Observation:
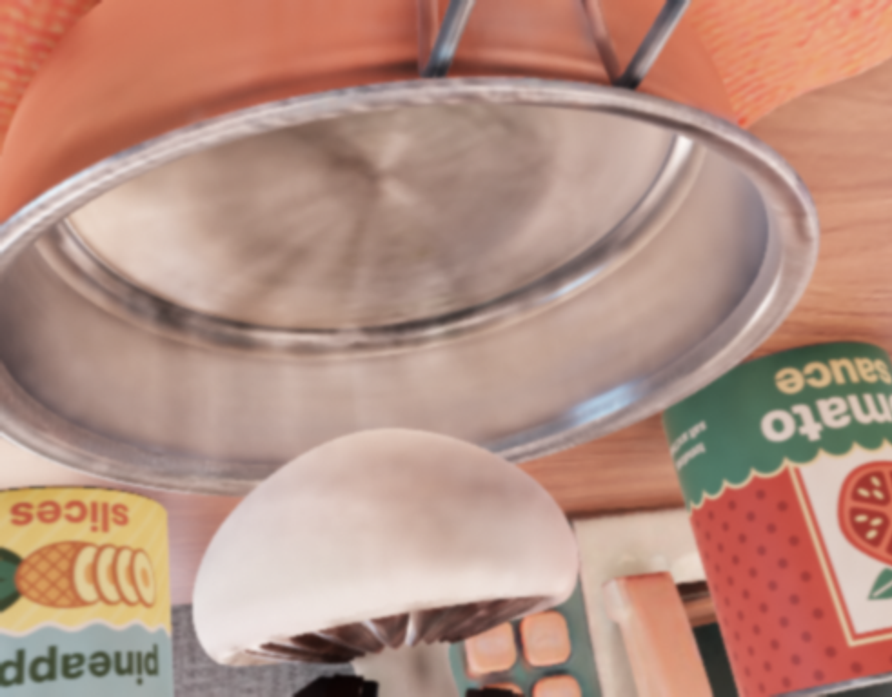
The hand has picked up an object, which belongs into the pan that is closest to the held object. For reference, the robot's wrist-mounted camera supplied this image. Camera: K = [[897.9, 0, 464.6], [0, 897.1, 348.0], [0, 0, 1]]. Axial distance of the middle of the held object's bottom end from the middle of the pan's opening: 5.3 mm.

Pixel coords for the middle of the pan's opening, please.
(400, 369)

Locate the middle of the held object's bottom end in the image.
(368, 435)

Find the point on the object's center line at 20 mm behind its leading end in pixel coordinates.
(392, 595)

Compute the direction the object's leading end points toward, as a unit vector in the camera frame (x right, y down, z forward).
[-0.18, -0.91, 0.36]

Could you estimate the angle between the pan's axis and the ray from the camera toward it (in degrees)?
66

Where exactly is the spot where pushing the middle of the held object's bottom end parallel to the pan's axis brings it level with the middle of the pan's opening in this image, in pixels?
(363, 397)

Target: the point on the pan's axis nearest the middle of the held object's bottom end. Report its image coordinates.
(407, 409)

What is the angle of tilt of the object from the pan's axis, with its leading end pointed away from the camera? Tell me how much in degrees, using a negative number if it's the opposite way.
-3

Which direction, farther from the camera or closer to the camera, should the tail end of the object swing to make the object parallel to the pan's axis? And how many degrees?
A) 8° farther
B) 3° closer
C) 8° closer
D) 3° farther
B

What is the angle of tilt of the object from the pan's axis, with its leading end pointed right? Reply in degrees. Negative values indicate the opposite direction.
-1

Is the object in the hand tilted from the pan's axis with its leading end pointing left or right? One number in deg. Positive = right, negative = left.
-1

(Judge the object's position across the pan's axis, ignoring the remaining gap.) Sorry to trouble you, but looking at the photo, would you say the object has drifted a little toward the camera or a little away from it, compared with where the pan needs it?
away

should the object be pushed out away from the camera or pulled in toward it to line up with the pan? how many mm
pulled in toward the camera, 7 mm

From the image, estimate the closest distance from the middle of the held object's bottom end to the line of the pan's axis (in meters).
0.009
